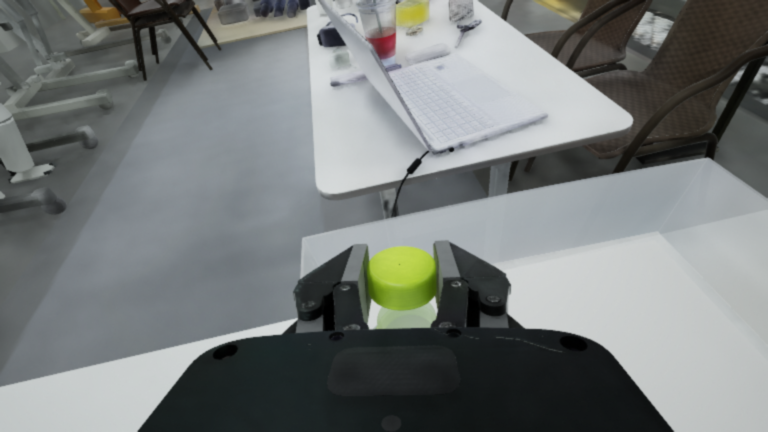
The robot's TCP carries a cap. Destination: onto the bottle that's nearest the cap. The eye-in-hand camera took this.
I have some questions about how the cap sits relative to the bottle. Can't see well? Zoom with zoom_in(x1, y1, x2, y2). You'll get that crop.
zoom_in(350, 240, 490, 380)
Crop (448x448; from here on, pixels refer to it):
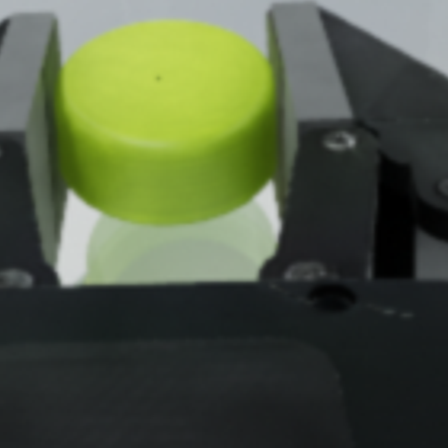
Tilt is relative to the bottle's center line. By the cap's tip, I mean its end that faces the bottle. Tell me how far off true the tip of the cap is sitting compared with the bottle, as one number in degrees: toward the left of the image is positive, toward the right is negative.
5°
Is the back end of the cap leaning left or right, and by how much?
Right, 5°
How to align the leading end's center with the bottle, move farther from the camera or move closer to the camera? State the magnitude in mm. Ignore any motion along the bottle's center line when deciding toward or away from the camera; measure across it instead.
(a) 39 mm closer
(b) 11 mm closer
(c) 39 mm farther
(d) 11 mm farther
b
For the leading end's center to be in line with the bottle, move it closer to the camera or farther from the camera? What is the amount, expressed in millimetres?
closer, 11 mm
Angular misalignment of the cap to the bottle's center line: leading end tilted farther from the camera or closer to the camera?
closer
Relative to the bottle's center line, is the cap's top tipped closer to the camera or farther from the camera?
farther
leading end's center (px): [168, 149]
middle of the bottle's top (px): [181, 252]
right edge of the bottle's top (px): [277, 237]
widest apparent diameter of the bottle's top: 191 px
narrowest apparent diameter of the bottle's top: 171 px
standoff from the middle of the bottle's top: 8 mm
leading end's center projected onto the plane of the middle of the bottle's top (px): [173, 181]
